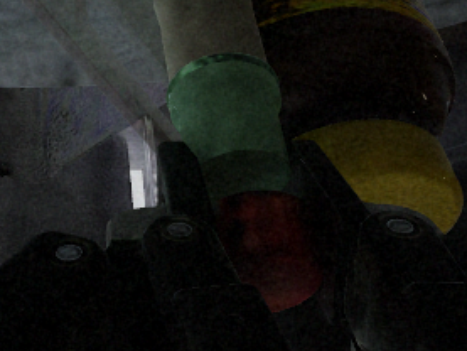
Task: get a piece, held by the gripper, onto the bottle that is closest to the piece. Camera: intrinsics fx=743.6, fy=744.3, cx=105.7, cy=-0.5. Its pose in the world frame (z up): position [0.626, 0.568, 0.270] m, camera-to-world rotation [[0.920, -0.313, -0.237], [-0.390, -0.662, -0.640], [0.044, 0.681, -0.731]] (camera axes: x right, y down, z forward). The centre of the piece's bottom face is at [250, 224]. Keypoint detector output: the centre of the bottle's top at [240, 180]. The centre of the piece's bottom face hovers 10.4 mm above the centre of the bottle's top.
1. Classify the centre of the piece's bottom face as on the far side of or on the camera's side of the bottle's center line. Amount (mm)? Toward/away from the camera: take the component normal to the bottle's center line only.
0.1 mm to the camera's side

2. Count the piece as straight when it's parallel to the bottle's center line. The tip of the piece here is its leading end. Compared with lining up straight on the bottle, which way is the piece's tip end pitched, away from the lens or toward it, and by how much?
Away from the lens, 2°

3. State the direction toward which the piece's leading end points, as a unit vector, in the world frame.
[-0.02, -0.04, -1.00]

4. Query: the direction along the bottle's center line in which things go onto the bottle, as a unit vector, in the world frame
[0.00, 0.00, -1.00]

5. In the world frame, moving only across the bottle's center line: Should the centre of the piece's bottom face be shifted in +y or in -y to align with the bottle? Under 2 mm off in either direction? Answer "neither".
neither

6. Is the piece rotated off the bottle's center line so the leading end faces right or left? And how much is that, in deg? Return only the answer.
1° left

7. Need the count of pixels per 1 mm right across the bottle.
4.8

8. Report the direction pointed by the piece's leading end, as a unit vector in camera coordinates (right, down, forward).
[-0.05, -0.65, 0.76]

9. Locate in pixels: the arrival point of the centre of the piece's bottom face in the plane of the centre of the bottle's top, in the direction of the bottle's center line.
[241, 179]

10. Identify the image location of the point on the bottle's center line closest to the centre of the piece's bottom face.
[249, 224]

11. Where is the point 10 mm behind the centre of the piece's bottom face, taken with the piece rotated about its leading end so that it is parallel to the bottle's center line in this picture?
[259, 271]
